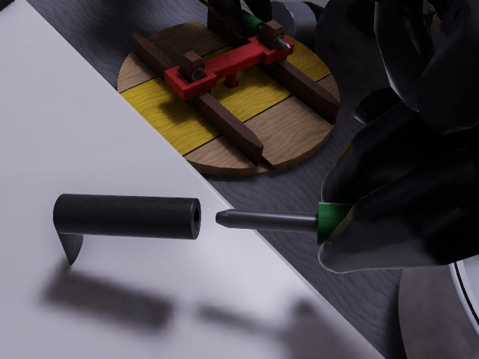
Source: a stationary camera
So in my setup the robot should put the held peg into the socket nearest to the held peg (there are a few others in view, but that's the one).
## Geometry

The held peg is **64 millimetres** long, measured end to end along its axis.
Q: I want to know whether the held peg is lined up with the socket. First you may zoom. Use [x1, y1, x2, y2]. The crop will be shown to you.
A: [150, 160, 290, 300]
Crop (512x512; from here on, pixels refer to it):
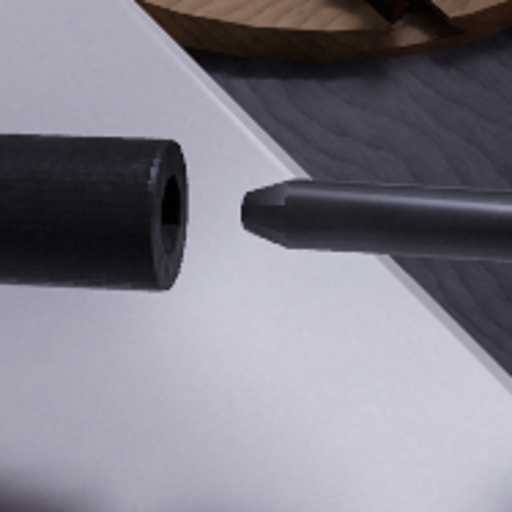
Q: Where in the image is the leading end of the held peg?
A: [244, 210]
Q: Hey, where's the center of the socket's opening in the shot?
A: [170, 215]
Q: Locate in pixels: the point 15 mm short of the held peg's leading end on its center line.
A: [385, 218]
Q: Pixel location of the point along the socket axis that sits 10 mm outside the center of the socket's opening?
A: [266, 219]
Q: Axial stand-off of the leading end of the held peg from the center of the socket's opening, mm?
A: 6.5 mm
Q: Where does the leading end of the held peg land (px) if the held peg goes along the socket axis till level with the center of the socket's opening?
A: [184, 208]
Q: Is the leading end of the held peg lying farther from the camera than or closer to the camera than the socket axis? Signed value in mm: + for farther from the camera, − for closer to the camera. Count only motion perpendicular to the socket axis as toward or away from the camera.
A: +5.7
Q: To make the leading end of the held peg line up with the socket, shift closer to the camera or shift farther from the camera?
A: Closer
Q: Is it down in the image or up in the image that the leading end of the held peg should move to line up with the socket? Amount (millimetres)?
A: 0.8 mm down
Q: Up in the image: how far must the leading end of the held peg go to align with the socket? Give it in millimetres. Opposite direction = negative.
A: -0.8
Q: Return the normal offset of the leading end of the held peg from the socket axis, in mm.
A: 5.8
